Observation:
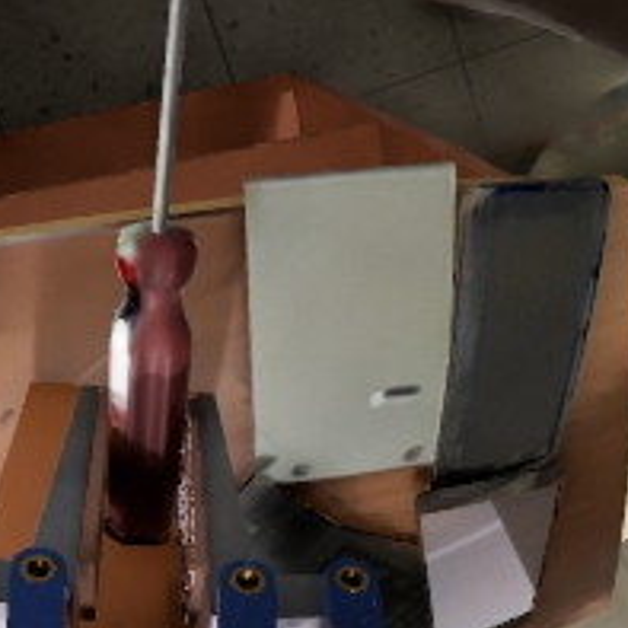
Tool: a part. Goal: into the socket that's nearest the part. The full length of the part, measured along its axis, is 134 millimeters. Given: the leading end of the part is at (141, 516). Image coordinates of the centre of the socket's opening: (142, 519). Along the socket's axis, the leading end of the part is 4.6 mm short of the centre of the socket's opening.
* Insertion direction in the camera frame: [-0.07, 0.96, 0.25]
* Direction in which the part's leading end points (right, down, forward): [-0.08, 0.93, 0.35]
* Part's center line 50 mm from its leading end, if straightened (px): (150, 352)
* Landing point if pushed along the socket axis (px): (140, 529)
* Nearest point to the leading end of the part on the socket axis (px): (143, 506)
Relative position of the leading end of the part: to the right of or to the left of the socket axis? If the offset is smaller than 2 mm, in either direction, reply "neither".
neither
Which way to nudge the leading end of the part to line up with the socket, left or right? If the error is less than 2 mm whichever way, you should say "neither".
neither
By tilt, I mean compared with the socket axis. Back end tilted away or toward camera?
toward
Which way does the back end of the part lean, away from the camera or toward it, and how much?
Toward the camera, 6 degrees.
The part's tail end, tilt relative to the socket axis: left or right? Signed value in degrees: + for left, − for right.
-1
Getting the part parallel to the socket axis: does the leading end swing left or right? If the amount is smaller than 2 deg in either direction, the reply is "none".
none
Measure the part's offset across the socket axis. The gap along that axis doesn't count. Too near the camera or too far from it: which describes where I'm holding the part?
Too near the camera.
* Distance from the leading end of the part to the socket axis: 4 mm
